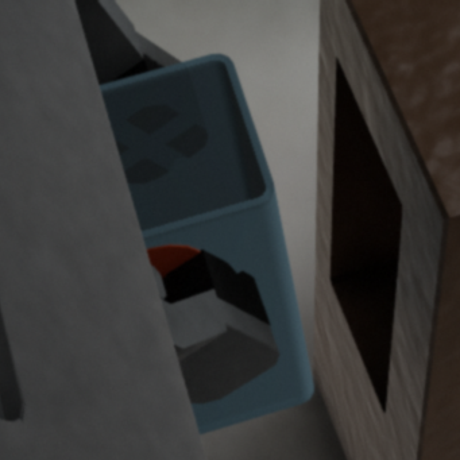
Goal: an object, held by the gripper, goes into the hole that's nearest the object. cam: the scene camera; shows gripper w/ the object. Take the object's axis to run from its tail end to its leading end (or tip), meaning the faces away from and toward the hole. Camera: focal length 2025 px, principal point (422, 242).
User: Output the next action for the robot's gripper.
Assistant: Swing the object's tail end 7° nearer to the camera, pivoting on its leading end. Move the object 0.59 cm toward the bottom of the picture. Then push it straight in.
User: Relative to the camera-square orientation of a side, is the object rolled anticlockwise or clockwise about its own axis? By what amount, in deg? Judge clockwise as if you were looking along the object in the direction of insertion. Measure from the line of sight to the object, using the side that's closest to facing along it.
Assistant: Anticlockwise, 32°
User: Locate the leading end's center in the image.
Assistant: (276, 236)
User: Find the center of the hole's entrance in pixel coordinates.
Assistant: (362, 247)
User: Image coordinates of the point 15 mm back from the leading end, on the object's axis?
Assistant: (191, 261)
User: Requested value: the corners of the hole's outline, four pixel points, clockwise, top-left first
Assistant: (336, 55), (403, 207), (385, 417), (329, 280)
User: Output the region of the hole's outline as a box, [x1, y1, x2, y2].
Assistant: [329, 55, 403, 417]
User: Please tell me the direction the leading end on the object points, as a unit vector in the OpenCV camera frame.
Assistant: [0.95, -0.28, 0.12]
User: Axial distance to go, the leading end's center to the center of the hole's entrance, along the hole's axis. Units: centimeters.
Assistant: 1.39 cm
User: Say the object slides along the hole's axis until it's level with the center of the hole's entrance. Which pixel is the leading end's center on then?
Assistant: (353, 214)
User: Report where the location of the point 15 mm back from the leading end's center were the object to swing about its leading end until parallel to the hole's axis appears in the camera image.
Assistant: (191, 259)
